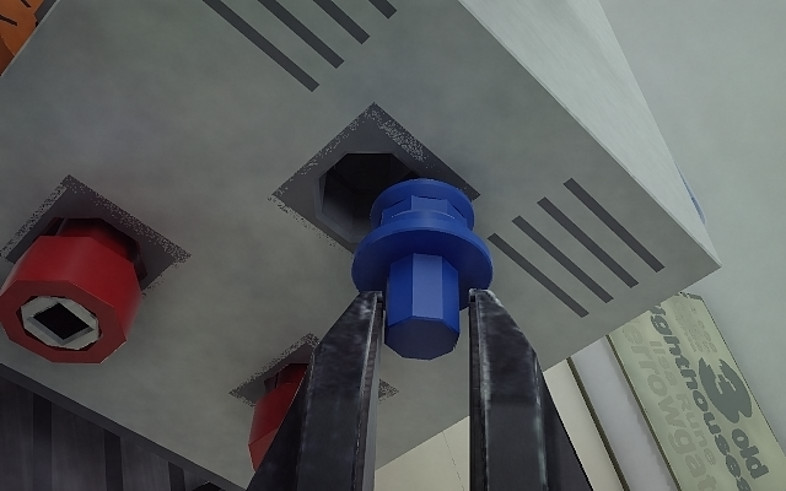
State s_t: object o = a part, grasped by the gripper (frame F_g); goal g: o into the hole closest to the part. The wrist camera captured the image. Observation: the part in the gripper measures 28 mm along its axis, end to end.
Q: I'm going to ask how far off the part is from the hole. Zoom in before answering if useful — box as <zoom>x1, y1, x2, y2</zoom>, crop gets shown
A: <zoom>290, 80, 600, 390</zoom>
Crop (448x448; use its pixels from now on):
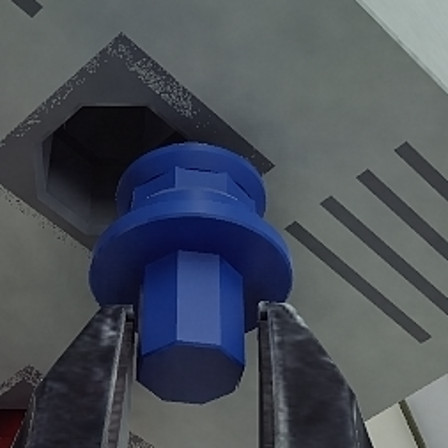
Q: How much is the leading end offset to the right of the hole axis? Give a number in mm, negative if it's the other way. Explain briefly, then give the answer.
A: Leading end at (191, 185), hole at (115, 170)
Gap along the axis ≈ 6.1 mm
Pushed straight in, it lands at (190, 156)
Its miss has a component of 74.1 px to the right
Scale that way ≈ 7.9 px/mm
Offset = 74.1 / 7.9 = 9.4 mm
So: 9.4
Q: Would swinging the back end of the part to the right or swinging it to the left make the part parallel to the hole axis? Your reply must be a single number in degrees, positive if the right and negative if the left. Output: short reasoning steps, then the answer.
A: Leading end at (191, 185)
20 mm back along its center line: (190, 315)
If it were straight, that would be at (194, 297)
The difference has a component of 2.9 px to the left
At about 9.16 px/mm, that's 2.9 / 9.16 = 0.3 mm
Its back end leans asin(0.3 / 20) = 1° that way, so its leading end points to the right
So: 1
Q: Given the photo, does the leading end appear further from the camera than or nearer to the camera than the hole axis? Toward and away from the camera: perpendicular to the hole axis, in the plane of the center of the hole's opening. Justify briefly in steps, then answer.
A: Leading end at (191, 185), hole at (115, 170)
Gap along the axis ≈ 6.1 mm
Pushed straight in, it lands at (190, 156)
Its miss has a component of 14.5 px nearer to the camera
Scale that way ≈ 6.4 px/mm
Offset = 14.5 / 6.4 = 2.3 mm
So: Nearer
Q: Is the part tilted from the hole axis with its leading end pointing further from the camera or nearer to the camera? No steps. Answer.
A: Nearer
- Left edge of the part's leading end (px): (120, 184)
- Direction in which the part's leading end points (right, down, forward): [0.03, -0.74, 0.67]
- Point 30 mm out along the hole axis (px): (106, 336)
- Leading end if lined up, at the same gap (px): (114, 199)
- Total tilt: 8 degrees
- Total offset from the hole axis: 9.7 mm
